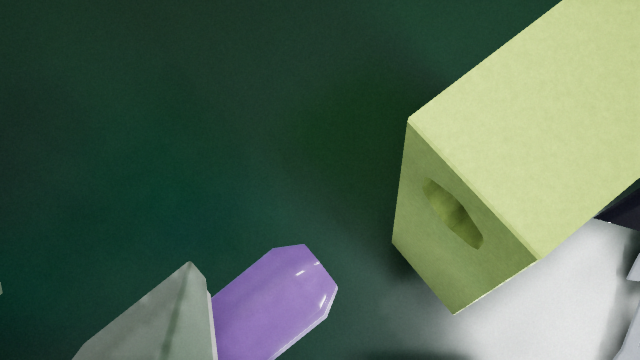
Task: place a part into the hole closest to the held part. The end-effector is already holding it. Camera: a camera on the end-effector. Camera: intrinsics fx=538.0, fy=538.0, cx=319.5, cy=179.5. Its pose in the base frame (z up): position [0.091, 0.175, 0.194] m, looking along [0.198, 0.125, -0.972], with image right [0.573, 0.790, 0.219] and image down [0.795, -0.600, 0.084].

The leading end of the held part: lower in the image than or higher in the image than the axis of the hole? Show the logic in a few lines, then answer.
Leading end at (321,266), hole at (451,213)
Gap along the axis ≈ 26.1 mm
Pushed straight in, it lands at (428,181)
Its miss has a component of 39.3 px toward the top of the picture
Scale that way ≈ 5.27 px/mm
Offset = 39.3 / 5.27 = 7.5 mm
Final answer: higher
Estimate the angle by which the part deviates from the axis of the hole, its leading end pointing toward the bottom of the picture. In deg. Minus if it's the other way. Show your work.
Leading end at (321,266)
20 mm back along its center line: (234,335)
If it were straight, that would be at (233,334)
The difference has a component of 1.2 px toward the bottom of the picture
At about 5.59 px/mm, that's 1.2 / 5.59 = 0.2 mm
Its tail end leans asin(0.2 / 20) = 1° that way, so its leading end points toward the top of the picture
Final answer: -1
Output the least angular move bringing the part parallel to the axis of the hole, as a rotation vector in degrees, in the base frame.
[1, 0, 0]
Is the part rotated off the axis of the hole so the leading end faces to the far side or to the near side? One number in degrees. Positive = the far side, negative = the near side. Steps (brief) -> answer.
If it were straight, the part would be seen about 88° from end-on
It's seen about 88° from end-on
Its tail end leans 88 - 88 = 0°
Final answer: 0
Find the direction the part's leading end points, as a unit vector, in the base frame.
[-0.01, 1.00, -0.01]
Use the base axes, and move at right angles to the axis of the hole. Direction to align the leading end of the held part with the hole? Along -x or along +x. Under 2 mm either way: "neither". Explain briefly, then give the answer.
Move toward the bottom of the picture ≈ 7.5 mm, along [0.93, 0.00, 0.36]
Move to the far side ≈ 2.2 mm, along [0.36, 0.00, -0.93]
x: 7.5 × 0.93 + 2.2 × 0.36 = 7.8 mm
Final answer: +x
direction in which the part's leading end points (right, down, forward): [0.78, -0.61, 0.14]
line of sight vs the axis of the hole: 74°
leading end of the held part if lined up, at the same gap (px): (345,298)
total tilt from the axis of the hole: 1°
